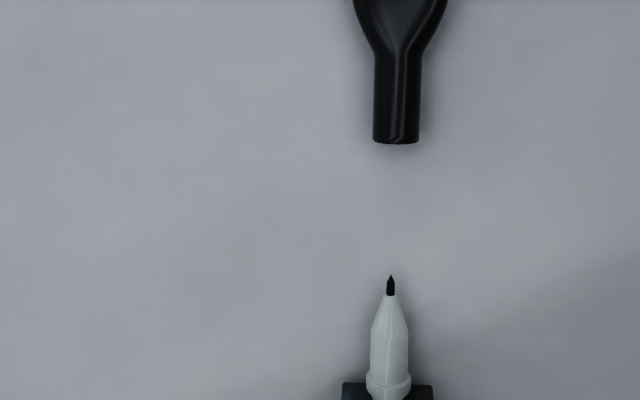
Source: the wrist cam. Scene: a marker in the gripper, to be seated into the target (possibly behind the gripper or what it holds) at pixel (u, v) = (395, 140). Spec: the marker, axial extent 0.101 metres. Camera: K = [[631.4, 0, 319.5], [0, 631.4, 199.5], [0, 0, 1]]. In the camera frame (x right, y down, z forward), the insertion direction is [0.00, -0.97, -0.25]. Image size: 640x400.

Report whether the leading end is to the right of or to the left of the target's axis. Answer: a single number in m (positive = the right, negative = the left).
0.000

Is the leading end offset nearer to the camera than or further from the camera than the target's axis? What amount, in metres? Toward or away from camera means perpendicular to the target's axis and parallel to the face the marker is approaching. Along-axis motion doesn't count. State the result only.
0.000 m

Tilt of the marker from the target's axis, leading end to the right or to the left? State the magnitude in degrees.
Left, 0.3°

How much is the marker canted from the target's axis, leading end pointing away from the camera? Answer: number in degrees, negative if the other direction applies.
0.4

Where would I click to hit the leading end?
[390, 273]

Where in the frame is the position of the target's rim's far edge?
[395, 137]

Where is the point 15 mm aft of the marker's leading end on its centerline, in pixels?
[389, 334]

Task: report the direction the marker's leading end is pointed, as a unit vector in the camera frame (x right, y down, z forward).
[-0.01, -0.97, -0.24]

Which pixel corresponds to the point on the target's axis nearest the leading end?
[391, 274]

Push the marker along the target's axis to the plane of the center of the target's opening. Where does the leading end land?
[394, 140]
